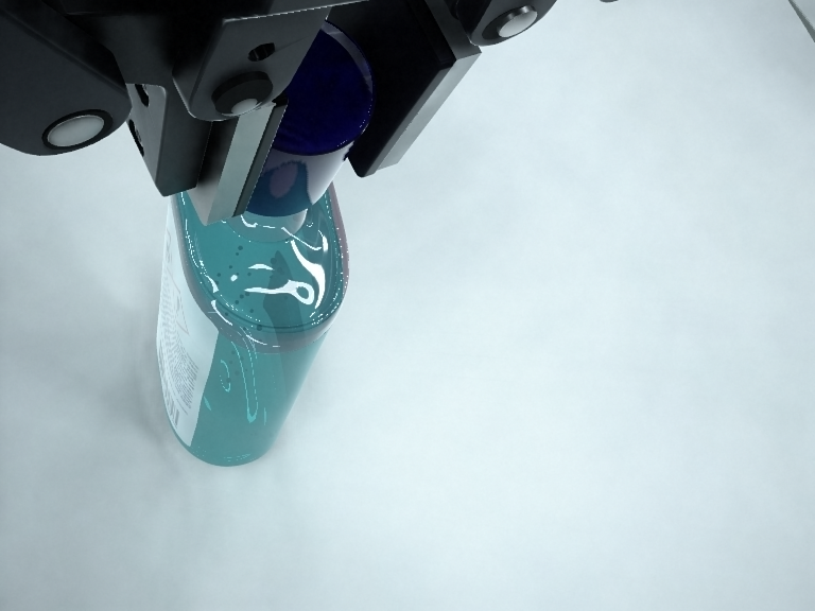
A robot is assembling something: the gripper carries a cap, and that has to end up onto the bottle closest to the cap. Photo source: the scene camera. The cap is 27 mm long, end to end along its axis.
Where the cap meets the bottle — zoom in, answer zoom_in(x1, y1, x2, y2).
zoom_in(60, 0, 460, 400)
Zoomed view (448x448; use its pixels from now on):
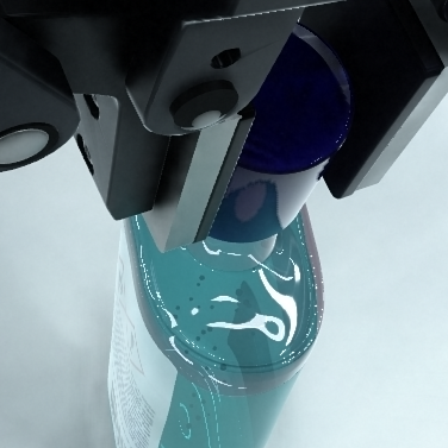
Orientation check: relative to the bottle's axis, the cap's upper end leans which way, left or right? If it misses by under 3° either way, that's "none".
Right
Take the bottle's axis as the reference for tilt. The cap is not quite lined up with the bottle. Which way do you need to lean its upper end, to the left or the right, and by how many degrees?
To the left, 4°
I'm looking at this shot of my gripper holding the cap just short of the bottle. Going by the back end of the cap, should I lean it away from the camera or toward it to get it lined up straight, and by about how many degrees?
Away from the camera, 11°
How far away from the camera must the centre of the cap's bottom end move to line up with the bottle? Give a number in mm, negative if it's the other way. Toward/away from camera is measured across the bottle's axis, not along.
-2.0
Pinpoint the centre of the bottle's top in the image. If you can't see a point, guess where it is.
(229, 231)
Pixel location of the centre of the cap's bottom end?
(234, 175)
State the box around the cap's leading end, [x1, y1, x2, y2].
[160, 110, 305, 243]
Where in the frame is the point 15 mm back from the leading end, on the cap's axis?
(252, 131)
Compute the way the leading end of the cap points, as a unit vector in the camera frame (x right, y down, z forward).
[-0.31, 0.26, 0.92]
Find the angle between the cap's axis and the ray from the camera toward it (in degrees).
26
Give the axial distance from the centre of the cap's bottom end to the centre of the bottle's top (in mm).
12.4
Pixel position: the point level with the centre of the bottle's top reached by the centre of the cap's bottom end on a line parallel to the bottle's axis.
(224, 220)
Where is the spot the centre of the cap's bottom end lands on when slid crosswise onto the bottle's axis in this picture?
(240, 187)
